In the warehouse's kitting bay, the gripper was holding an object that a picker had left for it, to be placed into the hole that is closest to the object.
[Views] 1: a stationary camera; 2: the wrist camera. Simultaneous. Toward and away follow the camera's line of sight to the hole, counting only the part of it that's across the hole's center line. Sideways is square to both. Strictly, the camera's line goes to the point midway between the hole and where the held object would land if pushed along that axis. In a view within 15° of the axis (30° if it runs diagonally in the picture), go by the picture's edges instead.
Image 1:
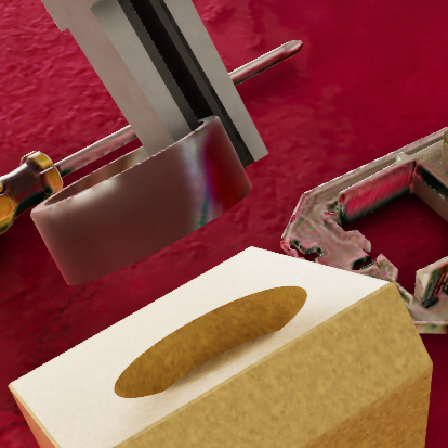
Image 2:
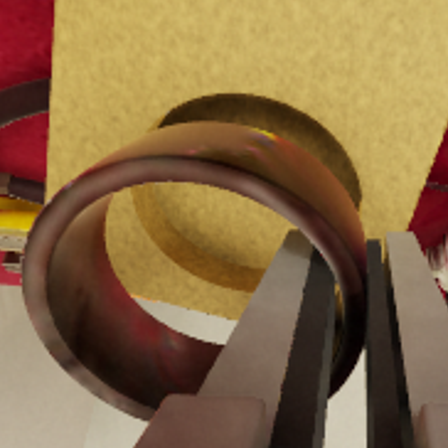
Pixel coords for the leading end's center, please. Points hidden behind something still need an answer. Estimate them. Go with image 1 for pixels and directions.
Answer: (159, 234)
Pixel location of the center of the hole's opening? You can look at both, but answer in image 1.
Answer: (210, 339)
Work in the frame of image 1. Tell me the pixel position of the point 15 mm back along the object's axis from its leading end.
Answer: (127, 171)
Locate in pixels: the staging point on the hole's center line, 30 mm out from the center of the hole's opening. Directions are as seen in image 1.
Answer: (148, 216)
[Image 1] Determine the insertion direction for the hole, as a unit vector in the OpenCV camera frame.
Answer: [0.43, 0.89, 0.14]
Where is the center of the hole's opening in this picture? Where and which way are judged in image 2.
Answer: (246, 201)
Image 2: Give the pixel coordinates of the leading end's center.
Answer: (224, 252)
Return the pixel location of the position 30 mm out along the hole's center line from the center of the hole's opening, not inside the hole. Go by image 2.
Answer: (207, 280)
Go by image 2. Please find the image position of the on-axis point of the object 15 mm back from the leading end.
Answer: (199, 302)
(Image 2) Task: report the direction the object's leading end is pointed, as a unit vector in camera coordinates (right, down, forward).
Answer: [0.03, -0.40, 0.92]
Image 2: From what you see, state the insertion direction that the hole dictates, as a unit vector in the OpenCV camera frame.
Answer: [0.04, -0.44, 0.90]
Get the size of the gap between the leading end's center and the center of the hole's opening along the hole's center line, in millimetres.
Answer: 25.0 mm
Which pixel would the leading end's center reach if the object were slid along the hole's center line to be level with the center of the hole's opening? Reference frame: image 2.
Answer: (253, 191)
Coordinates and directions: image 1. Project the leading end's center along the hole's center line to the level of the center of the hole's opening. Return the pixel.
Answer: (210, 335)
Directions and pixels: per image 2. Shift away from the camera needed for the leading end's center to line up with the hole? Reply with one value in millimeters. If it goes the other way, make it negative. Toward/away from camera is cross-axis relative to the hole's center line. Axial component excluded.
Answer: 2.7
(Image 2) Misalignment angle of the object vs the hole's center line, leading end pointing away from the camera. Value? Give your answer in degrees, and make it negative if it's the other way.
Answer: 3
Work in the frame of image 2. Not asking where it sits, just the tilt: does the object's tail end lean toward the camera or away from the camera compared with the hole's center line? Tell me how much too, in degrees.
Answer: Toward, 3 degrees
